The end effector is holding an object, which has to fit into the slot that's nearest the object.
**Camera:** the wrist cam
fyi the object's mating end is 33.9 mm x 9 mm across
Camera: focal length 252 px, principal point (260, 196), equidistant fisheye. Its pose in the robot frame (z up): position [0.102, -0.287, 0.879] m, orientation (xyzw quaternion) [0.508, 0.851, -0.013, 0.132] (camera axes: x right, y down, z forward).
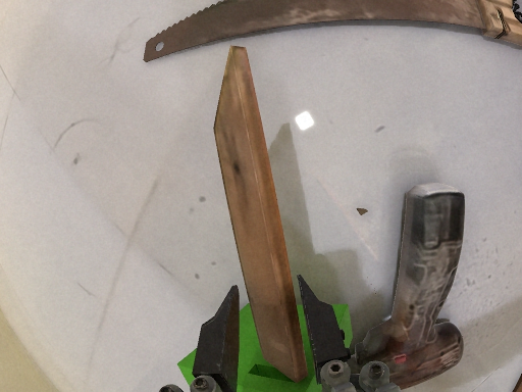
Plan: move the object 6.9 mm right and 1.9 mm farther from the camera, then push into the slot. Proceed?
No. That move goes the wrong way. Swing the object's rear end 4° left, pivoting on its leading end. Roll it 26° counterclockwise, as seen from its rear end. Move the object 6.9 mm left and 1.9 mm farther from the camera. Then push it straight in.
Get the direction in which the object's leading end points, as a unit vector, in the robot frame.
[0.77, 0.63, 0.03]
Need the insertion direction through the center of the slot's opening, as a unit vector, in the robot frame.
[0.73, 0.68, 0.00]
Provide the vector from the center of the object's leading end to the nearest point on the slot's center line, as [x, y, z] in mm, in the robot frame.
[4.8, -5.2, 0.9]
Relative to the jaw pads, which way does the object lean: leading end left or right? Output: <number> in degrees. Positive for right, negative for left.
0
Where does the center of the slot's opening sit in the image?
(274, 372)
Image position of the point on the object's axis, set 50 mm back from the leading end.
(270, 299)
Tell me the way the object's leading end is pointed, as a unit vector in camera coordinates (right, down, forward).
[0.19, 0.98, 0.04]
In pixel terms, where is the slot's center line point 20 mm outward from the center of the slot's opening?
(266, 350)
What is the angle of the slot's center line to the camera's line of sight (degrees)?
48°
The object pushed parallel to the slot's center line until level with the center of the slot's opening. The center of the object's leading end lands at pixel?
(285, 371)
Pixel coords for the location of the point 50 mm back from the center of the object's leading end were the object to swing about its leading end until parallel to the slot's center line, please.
(264, 301)
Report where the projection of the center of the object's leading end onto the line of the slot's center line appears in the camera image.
(273, 369)
